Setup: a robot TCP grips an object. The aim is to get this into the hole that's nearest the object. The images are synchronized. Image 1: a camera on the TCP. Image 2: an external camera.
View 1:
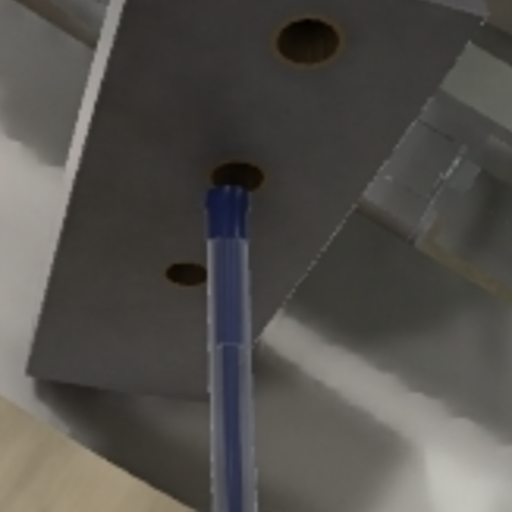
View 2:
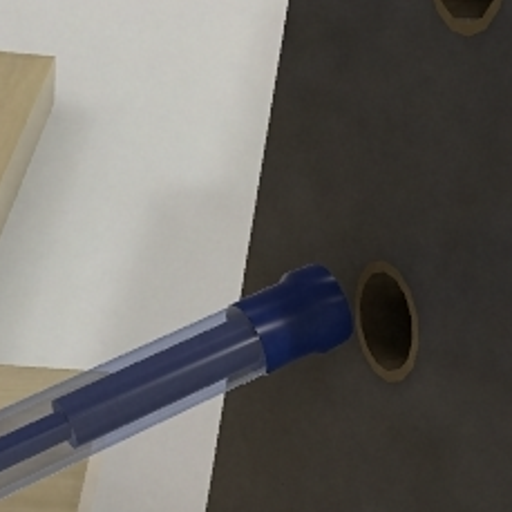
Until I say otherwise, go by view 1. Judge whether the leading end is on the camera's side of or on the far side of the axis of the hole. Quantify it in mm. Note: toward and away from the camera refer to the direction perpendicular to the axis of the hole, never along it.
camera's side, 2.3 mm
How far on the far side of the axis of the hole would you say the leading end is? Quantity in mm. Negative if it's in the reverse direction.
-2.3
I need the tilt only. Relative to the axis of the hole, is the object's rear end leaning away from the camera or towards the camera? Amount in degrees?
away, 15.5°
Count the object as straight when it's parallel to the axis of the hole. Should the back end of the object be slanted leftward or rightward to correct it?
It should be slanted leftward.
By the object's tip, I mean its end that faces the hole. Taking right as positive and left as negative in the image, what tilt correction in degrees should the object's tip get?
1.6°
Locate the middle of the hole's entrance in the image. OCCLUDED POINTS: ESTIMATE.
(237, 178)
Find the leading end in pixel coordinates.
(226, 194)
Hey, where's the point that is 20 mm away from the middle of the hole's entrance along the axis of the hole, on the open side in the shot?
(236, 262)
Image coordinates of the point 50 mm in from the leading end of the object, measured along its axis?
(232, 453)
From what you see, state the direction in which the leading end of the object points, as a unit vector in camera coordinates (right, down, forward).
[-0.04, -0.88, 0.47]
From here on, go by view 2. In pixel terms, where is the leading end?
(329, 302)
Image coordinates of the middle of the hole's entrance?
(385, 321)
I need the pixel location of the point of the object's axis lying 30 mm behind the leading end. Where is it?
(64, 424)
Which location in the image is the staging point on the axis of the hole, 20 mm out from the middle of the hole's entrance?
(210, 349)
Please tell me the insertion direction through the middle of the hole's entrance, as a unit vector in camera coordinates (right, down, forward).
[0.84, -0.13, 0.52]
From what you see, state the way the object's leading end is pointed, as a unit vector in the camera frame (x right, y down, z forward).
[0.81, -0.39, 0.44]
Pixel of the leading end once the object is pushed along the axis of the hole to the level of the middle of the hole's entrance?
(376, 295)
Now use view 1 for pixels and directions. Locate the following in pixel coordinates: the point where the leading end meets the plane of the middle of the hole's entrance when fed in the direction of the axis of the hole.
(227, 171)
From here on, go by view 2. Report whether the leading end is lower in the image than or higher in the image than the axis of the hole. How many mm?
higher, 2.9 mm
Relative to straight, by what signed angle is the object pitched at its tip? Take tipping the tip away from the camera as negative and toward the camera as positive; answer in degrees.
+4.2°
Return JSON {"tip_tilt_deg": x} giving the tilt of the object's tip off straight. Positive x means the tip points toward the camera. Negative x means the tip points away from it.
{"tip_tilt_deg": 4.2}
